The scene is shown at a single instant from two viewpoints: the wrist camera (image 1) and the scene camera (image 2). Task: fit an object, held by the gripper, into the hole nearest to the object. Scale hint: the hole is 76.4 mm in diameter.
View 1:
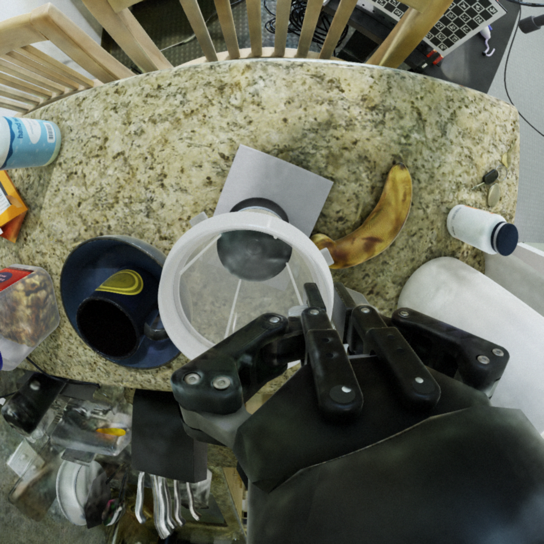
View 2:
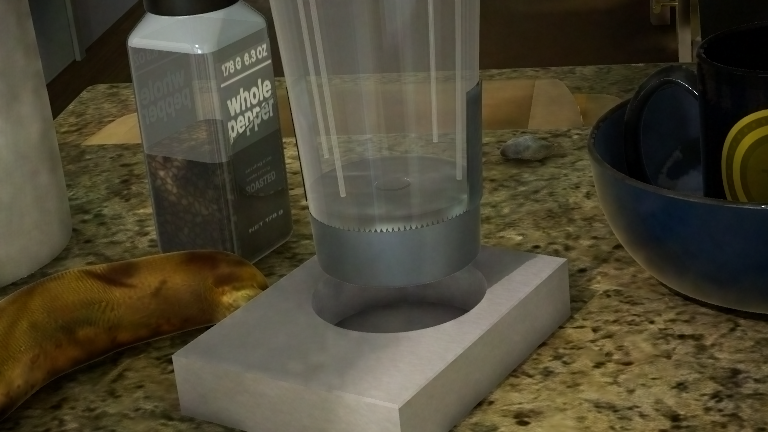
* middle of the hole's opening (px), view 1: (256, 231)
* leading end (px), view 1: (255, 238)
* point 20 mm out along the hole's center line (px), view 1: (256, 235)
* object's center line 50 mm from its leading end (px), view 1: (253, 252)
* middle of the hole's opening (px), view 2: (398, 291)
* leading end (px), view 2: (399, 254)
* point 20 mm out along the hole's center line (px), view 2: (394, 250)
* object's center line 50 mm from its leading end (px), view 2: (389, 145)
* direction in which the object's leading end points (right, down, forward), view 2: [0.09, 0.92, 0.38]
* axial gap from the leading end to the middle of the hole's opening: 15.8 mm
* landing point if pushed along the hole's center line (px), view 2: (402, 287)
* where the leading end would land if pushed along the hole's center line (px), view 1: (256, 235)

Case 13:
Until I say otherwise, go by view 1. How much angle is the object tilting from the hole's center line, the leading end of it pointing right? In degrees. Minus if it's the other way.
0

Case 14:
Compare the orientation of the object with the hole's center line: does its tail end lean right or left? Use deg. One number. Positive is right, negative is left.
0

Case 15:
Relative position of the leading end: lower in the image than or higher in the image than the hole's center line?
lower

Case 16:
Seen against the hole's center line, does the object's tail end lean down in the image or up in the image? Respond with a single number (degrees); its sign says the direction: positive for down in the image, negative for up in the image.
1

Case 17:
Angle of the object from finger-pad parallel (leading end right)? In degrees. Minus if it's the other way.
0

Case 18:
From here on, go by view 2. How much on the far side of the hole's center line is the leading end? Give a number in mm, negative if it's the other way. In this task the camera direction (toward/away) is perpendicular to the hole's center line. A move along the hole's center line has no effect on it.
4.4

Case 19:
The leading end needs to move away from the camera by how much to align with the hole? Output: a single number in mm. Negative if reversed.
-4.4
